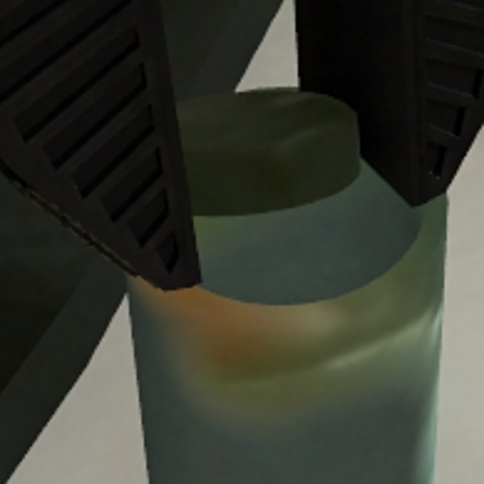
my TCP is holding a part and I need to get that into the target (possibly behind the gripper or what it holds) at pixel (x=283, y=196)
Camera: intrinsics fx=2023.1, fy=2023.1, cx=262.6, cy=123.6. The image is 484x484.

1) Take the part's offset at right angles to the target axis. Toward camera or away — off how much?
4.1 mm toward the camera.
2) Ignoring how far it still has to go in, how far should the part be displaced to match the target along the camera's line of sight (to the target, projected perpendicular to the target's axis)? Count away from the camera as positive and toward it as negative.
+4.1 mm
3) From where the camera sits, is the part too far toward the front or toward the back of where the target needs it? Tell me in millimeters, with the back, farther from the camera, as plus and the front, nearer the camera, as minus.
-4.1 mm
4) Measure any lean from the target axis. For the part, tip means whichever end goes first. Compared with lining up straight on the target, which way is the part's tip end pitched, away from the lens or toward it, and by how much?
Toward the lens, 29°
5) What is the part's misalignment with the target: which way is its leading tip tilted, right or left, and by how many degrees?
Right, 3 degrees
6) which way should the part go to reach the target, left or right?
right
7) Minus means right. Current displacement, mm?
4.2 mm
